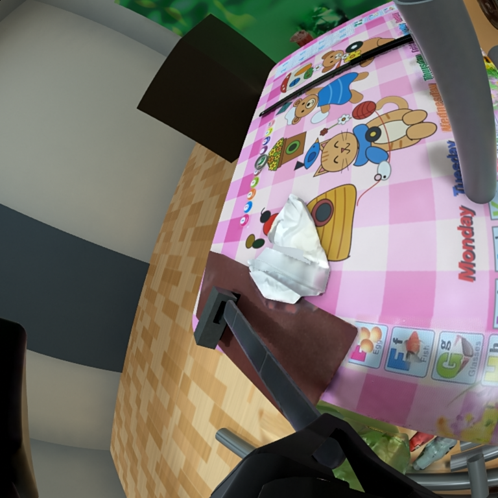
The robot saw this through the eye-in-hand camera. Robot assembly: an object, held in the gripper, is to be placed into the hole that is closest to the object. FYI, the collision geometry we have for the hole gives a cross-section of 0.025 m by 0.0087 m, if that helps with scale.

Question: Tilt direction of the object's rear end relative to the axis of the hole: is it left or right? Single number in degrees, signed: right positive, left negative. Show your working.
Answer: Leading end at (226, 306)
50 mm back along its center line: (242, 331)
If it were straight, that would be at (241, 326)
The difference has a component of 1.1 px right
At about 1.18 px/mm, that's 1.1 / 1.18 = 0.9 mm
Its rear end leans asin(0.9 / 50) = 1° that way, so its leading end points left
Answer: 1

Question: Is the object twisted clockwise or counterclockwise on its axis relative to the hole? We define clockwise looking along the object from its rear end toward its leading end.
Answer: Counterclockwise

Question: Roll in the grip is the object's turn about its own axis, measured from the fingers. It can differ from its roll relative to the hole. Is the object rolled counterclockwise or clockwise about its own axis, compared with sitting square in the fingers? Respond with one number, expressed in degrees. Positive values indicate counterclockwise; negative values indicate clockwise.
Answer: 9

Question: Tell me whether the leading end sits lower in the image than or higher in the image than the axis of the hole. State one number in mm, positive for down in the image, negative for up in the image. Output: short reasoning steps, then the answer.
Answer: Leading end at (226, 306), hole at (221, 312)
Gap along the axis ≈ 0.9 mm
Pushed straight in, it lands at (226, 306)
Its miss has a component of 6.1 px up in the image
Scale that way ≈ 0.92 px/mm
Offset = 6.1 / 0.92 = 6.6 mm
Answer: -6.6

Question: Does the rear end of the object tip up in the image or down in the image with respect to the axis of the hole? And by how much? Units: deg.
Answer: Down, 5 degrees

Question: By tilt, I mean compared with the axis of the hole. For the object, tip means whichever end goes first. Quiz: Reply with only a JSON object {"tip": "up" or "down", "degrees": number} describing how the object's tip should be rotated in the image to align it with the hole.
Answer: {"tip": "down", "degrees": 5}

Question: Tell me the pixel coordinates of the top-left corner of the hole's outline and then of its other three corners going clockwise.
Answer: (221, 300), (229, 303), (220, 324), (212, 322)

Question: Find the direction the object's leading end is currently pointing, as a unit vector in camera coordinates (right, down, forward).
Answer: [-0.34, -0.20, 0.92]
